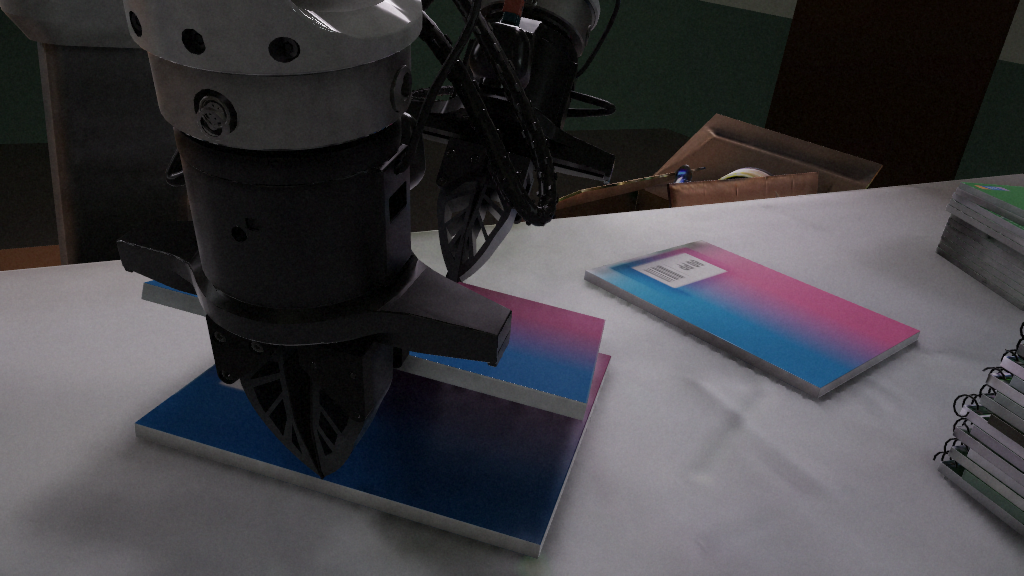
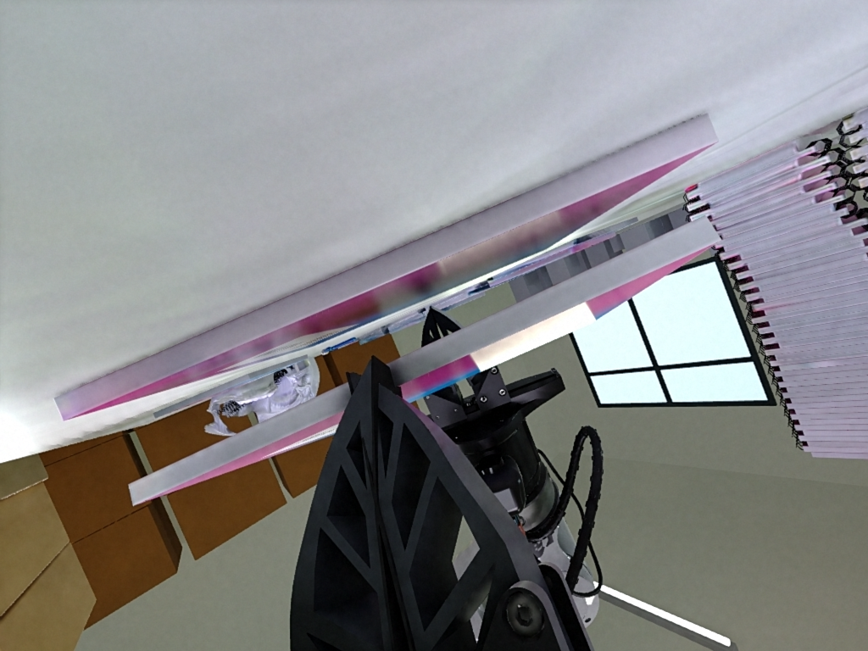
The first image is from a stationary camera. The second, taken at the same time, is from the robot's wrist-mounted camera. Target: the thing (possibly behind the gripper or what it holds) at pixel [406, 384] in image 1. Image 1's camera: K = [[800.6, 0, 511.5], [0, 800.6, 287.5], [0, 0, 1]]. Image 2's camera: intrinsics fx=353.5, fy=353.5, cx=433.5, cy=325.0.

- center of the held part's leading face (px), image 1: (410, 317)
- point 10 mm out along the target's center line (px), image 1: (407, 368)
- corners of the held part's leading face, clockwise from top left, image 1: (141, 299), (301, 252), (602, 331), (582, 420)
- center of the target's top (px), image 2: (408, 298)
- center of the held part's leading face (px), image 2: (436, 369)
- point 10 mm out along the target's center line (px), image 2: (415, 316)
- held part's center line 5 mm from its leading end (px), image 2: (439, 378)
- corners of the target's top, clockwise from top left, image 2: (61, 421), (721, 140), (546, 249), (313, 346)
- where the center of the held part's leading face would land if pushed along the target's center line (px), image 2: (407, 298)
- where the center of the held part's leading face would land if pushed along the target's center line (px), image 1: (405, 384)

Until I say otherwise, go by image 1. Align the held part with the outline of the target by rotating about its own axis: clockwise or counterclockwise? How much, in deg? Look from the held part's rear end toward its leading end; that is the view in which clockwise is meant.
clockwise, 5°

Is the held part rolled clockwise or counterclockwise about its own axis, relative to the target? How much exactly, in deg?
counterclockwise, 5°

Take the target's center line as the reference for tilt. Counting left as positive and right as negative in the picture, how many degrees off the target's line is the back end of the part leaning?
-7°

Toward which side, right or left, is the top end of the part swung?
right

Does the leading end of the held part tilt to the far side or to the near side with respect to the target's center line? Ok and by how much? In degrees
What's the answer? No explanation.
near side, 12°

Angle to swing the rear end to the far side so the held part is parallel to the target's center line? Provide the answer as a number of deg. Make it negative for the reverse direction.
-12

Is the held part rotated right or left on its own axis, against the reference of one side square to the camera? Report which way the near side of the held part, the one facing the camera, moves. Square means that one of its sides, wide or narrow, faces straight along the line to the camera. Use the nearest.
left
